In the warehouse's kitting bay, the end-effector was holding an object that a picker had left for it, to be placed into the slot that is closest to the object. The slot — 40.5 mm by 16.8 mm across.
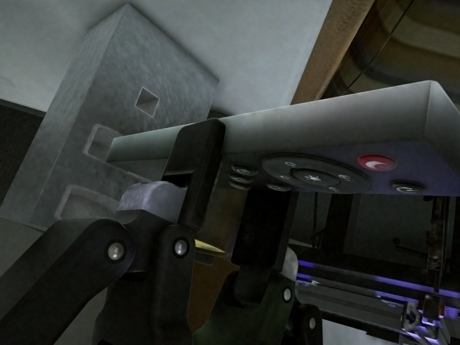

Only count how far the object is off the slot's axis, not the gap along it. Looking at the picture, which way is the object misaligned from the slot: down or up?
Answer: Down

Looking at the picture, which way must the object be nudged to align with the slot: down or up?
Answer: Up

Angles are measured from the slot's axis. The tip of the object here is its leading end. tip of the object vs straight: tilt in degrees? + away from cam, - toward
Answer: +3°

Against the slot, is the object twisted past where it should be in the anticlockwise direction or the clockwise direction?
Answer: anticlockwise

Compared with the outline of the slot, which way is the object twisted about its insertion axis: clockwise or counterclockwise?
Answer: It's twisted counterclockwise.

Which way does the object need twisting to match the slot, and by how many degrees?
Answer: Clockwise, 4°

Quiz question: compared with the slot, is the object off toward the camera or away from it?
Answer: Away from it

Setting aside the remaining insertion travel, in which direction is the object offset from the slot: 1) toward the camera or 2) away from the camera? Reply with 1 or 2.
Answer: 2

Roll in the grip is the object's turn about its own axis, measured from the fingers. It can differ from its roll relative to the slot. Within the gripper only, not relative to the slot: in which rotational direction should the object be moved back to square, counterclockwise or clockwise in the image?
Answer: Clockwise

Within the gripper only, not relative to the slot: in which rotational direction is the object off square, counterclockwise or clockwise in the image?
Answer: Counterclockwise
